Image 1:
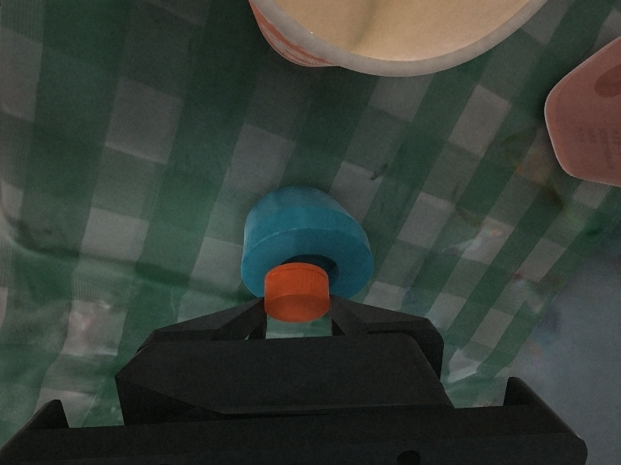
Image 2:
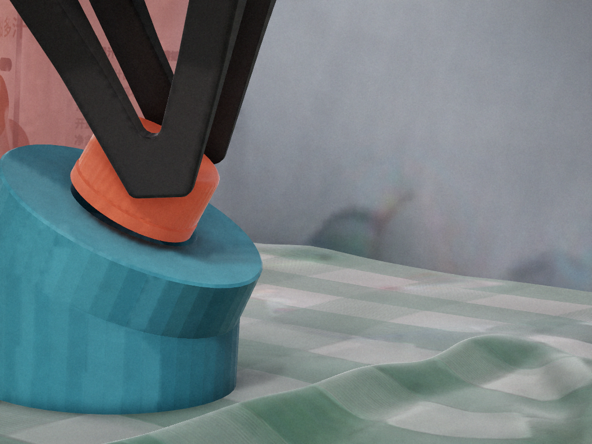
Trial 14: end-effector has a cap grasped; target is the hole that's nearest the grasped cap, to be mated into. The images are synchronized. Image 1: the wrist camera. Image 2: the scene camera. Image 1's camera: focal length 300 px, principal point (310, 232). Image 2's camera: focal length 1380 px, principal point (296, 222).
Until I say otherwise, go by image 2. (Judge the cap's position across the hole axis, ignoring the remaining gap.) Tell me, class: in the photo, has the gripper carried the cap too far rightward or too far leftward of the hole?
It has carried it too far leftward.

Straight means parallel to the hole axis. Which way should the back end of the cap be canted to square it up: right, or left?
It should be canted left.

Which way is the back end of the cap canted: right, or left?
It's canted right.

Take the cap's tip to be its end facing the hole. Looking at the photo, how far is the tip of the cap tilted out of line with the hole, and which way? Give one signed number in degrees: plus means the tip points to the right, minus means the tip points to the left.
-5°

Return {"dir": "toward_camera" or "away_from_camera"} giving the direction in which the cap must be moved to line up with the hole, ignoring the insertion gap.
{"dir": "away_from_camera"}
